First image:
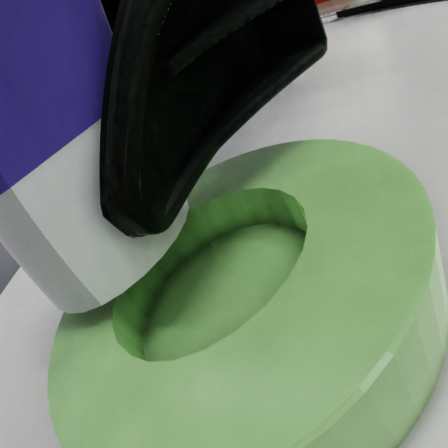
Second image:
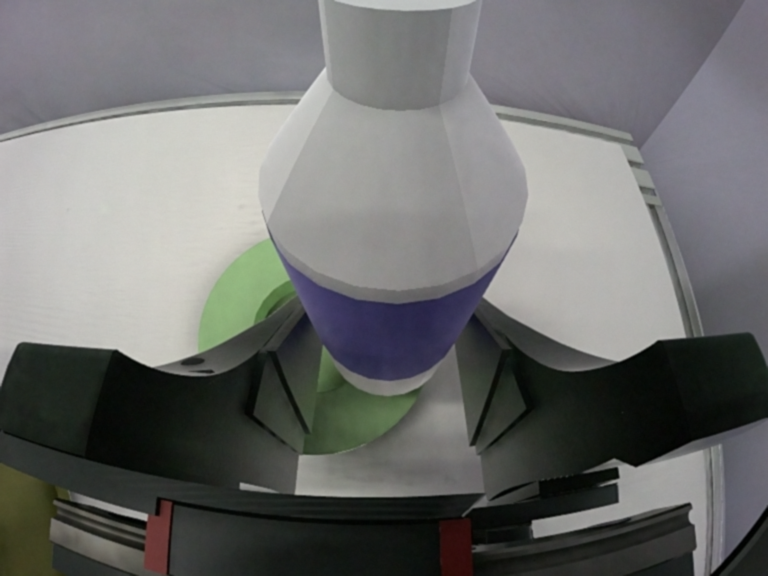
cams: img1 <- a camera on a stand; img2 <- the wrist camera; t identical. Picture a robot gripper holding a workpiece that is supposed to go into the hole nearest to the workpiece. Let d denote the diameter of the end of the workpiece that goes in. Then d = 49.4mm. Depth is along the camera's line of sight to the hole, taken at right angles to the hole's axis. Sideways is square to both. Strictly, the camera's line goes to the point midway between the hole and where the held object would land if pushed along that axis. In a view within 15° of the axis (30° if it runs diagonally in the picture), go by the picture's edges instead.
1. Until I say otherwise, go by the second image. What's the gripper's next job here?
Swing the workpiece's rear end 4° to the right, pivoting on its bottom. Move the workpiece 32 mm to the left and 6 mm away from the viewer. Then slide it straight in.
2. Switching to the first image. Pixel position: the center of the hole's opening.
(199, 260)
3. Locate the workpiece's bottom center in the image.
(115, 243)
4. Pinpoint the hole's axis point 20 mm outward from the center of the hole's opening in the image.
(153, 192)
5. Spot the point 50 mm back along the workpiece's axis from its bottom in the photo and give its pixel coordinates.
(23, 88)
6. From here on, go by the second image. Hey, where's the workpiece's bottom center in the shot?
(387, 337)
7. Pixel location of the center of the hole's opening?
(312, 330)
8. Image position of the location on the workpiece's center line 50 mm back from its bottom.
(389, 288)
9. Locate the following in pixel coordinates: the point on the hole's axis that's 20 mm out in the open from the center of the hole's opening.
(307, 315)
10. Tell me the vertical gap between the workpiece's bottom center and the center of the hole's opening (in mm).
6 mm
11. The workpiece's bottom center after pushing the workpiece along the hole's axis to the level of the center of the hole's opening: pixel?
(386, 341)
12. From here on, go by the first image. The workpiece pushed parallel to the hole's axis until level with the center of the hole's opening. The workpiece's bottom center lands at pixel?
(127, 258)
